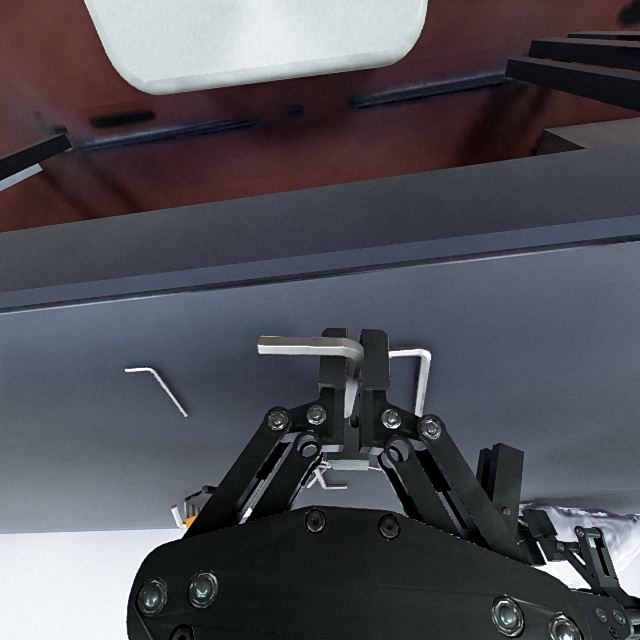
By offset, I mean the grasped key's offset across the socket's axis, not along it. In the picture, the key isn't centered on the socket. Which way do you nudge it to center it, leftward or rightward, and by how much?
Rightward, 4 mm
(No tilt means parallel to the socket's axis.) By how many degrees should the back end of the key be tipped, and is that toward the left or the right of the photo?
5°, toward the left.
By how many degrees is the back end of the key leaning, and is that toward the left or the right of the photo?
5°, toward the right.
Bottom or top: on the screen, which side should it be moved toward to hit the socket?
top
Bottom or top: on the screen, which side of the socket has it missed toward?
bottom
